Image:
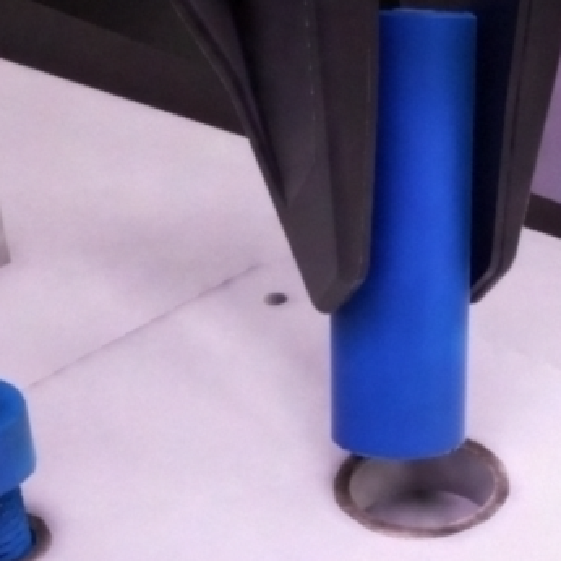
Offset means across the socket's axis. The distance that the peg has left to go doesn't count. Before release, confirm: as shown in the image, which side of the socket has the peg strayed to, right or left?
Left
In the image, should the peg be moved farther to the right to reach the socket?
Yes
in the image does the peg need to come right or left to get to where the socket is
right
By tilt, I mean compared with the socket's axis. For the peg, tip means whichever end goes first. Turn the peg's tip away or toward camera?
away
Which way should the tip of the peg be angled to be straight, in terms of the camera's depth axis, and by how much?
Away from the camera, 17°
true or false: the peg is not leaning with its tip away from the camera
true
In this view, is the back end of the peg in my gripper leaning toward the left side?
No
